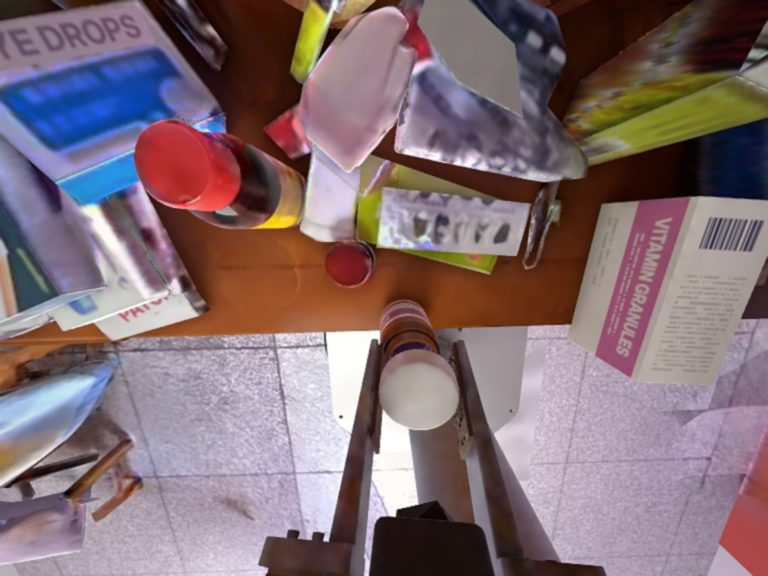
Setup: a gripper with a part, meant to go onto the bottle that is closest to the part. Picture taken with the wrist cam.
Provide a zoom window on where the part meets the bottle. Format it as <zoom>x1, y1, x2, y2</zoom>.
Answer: <zoom>360, 300, 480, 420</zoom>
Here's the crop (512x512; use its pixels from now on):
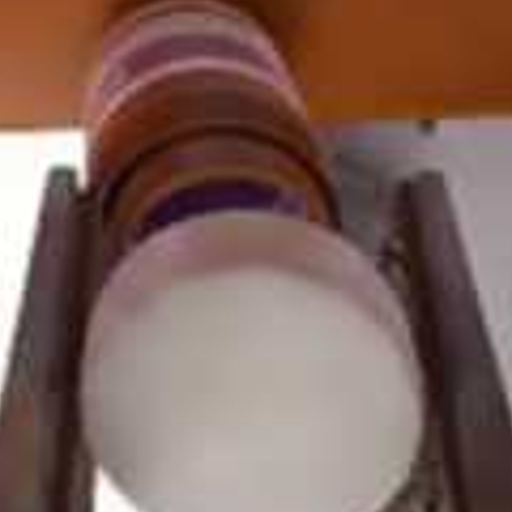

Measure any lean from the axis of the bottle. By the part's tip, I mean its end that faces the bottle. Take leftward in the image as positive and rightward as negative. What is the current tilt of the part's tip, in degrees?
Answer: -6.0°

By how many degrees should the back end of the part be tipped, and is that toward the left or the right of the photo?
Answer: 6.0°, toward the right.

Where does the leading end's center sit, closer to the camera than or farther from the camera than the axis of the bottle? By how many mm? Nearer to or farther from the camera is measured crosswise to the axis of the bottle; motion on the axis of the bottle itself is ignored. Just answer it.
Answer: 0.2 mm closer

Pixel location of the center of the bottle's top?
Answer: (226,275)

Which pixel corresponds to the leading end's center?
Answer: (247,355)

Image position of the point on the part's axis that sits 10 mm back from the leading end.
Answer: (250,411)

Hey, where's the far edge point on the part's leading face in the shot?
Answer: (277,489)

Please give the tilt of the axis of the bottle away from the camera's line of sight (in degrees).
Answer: 31.5

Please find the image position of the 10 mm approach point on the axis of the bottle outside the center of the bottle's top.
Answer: (236,319)

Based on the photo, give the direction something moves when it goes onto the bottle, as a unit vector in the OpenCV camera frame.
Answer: [-0.01, -0.25, 0.97]

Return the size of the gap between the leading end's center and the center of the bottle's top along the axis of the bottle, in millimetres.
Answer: 17.5

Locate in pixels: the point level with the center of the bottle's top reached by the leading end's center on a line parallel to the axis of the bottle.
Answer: (228,273)
